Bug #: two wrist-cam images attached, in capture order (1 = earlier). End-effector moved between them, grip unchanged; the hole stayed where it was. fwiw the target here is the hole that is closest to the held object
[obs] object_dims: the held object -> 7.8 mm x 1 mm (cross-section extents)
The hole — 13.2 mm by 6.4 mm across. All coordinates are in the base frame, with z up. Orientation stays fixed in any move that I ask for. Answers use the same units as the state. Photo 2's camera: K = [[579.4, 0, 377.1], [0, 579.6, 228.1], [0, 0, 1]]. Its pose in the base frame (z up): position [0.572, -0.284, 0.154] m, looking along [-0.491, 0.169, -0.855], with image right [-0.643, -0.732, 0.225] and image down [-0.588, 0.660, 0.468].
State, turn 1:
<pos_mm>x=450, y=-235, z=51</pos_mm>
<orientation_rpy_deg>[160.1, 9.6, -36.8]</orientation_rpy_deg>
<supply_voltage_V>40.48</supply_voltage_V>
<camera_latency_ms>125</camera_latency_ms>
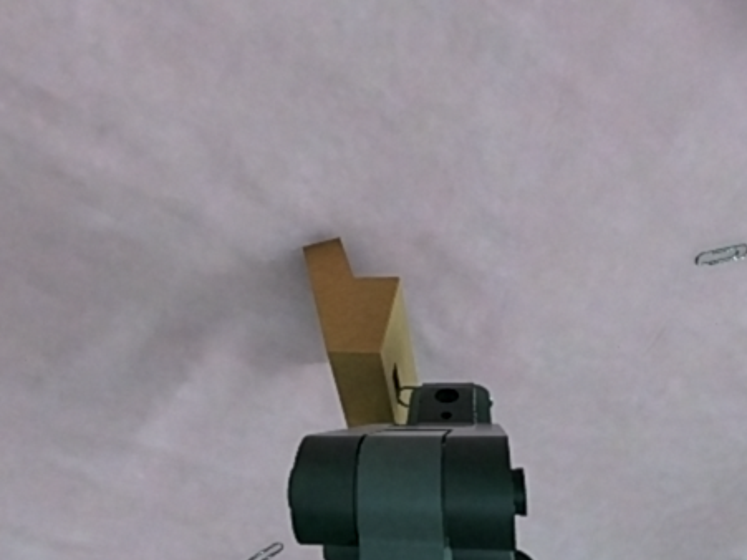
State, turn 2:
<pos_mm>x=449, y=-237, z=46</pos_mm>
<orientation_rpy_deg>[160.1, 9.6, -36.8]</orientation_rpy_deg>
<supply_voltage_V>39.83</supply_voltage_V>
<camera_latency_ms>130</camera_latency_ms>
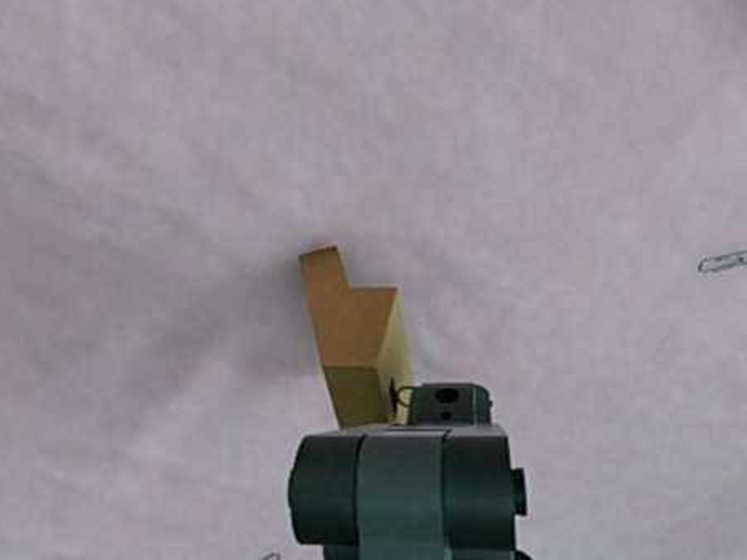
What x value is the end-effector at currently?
449

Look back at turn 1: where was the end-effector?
x=450, y=-235, z=51
